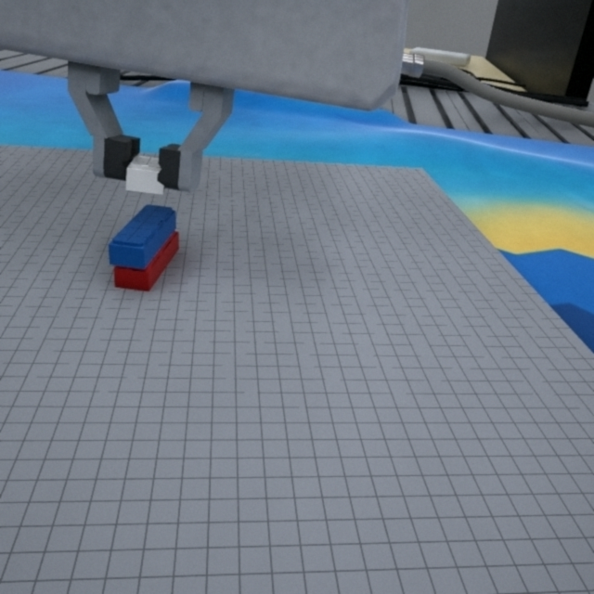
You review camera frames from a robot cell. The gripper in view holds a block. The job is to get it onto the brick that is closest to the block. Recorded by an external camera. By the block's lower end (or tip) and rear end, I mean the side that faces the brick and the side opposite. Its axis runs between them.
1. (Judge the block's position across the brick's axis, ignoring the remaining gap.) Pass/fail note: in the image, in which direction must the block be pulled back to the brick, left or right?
Left
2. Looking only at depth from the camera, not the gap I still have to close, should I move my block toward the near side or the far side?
Toward the near side.
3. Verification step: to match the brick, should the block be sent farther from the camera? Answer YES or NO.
NO
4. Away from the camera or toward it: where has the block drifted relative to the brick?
Away from it
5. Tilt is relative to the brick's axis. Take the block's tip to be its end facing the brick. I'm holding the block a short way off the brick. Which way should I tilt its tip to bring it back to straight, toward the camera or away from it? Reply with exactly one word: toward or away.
away
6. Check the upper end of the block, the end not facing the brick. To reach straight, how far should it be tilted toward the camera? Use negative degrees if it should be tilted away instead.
6°
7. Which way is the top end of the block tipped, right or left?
It's tipped right.
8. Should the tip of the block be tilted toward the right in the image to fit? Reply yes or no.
yes
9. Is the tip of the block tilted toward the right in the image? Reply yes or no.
no
